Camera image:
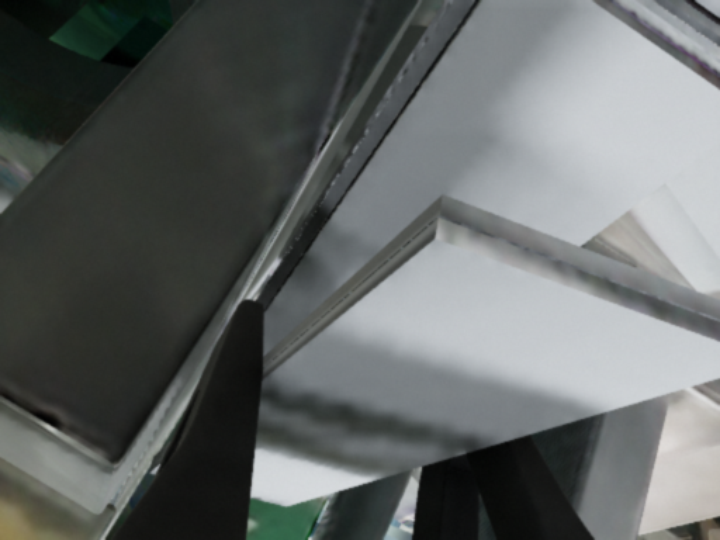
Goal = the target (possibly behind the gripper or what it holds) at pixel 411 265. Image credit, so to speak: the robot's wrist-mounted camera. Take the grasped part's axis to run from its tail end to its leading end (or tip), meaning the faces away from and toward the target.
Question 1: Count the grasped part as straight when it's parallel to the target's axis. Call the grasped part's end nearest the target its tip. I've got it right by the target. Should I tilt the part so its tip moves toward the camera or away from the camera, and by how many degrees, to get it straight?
Tip away from the camera, 7°
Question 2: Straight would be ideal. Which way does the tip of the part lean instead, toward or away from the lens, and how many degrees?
Toward the lens, 7°
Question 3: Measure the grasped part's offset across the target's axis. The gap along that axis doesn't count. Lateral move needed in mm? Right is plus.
1 mm
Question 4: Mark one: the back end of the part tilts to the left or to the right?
right
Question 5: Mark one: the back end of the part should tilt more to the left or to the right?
left
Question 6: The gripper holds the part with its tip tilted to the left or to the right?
The tip is tilted to the left.
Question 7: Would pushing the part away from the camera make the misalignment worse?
Yes
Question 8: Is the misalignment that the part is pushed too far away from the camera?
Yes
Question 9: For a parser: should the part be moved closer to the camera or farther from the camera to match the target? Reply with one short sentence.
It should be moved closer to the camera.
